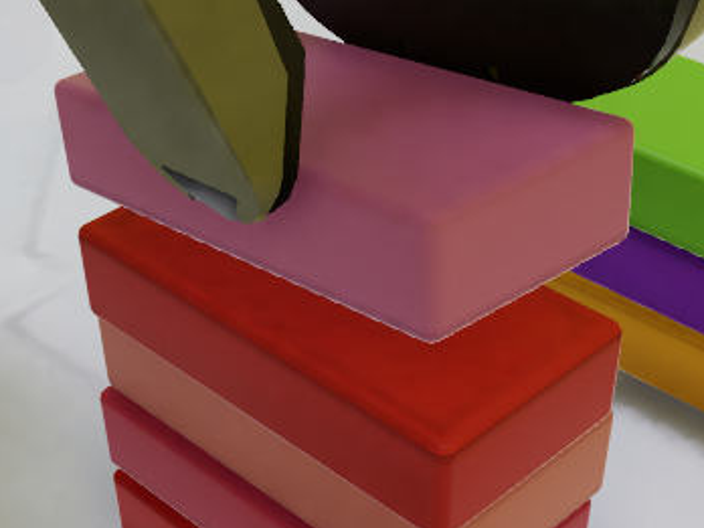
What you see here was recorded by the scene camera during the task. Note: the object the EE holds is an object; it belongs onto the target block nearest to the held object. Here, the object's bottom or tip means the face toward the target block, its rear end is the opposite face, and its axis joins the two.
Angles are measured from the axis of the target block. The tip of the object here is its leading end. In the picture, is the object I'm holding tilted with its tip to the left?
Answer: No
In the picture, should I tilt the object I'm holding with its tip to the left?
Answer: Yes
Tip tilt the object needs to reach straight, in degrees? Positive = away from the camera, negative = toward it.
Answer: +7.5°
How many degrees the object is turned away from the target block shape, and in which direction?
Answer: 1.8° clockwise
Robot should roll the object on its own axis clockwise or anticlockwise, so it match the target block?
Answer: anticlockwise
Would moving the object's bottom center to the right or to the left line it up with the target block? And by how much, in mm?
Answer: 0.5 mm right
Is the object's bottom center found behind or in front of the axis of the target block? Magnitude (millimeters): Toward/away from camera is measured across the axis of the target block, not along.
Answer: 0.3 mm behind
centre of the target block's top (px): (333, 271)
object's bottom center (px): (327, 210)
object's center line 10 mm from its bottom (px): (320, 122)
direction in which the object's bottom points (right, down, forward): [0.09, 0.81, 0.58]
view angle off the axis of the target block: 55.9 degrees
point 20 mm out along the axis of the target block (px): (330, 109)
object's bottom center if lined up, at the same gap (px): (332, 212)
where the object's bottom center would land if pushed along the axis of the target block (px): (329, 270)
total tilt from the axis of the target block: 7.9 degrees
